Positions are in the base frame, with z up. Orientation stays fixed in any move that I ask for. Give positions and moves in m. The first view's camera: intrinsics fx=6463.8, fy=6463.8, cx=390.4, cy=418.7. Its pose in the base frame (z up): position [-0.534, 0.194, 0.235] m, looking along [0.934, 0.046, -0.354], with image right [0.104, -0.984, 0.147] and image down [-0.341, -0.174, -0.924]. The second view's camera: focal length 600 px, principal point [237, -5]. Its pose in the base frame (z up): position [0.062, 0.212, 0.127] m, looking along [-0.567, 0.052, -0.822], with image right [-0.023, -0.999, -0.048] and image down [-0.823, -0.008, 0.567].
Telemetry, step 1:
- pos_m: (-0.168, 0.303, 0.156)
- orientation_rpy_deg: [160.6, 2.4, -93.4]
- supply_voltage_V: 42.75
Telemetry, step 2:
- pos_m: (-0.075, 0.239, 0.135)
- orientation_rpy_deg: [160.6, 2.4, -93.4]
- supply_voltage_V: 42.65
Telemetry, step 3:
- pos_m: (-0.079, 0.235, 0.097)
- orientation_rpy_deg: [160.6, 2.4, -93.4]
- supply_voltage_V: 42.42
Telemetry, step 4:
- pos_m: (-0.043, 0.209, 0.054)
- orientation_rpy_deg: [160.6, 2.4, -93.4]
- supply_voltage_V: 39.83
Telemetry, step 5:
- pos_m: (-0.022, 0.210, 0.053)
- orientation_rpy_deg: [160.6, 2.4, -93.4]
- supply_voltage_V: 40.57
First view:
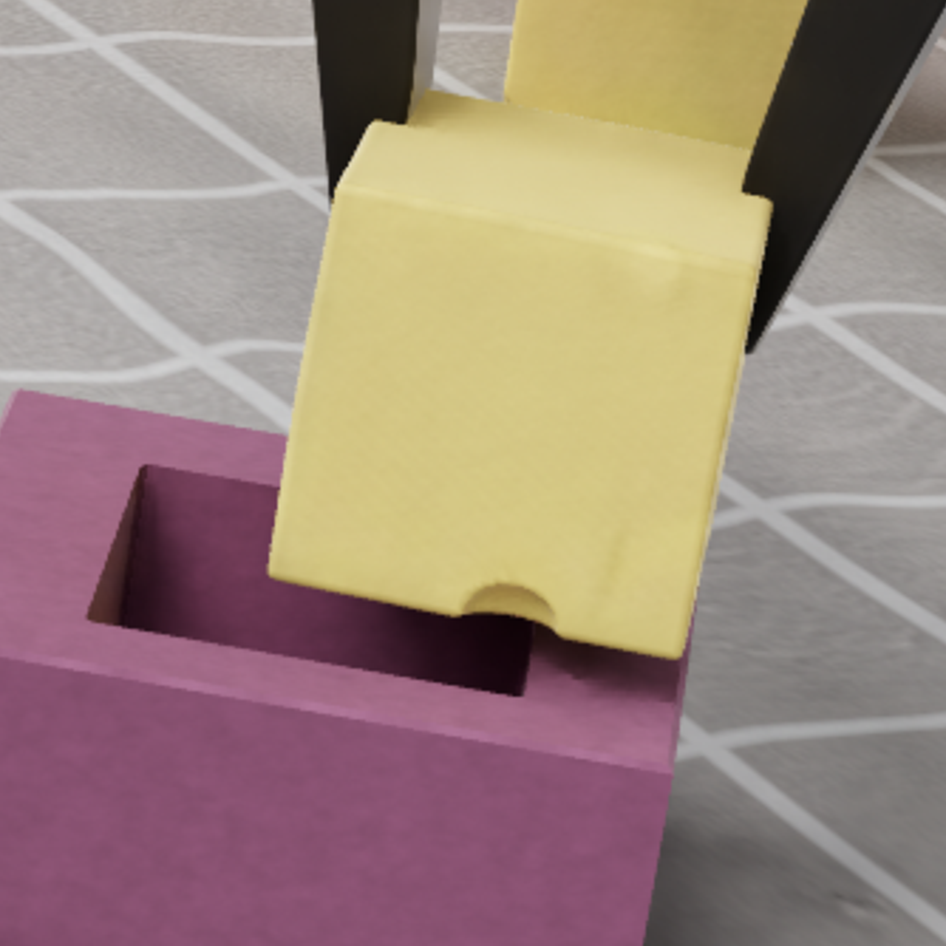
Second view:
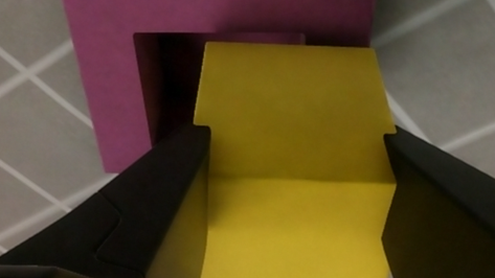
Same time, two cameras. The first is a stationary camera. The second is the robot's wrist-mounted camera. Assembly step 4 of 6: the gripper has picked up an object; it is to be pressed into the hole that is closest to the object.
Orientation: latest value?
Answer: [160.6, 2.4, -93.4]

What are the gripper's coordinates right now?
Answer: (-0.022, 0.210, 0.053)

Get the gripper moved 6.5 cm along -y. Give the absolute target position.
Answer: (-0.022, 0.145, 0.053)

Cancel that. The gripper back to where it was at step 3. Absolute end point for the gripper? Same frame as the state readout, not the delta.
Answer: (-0.079, 0.235, 0.097)
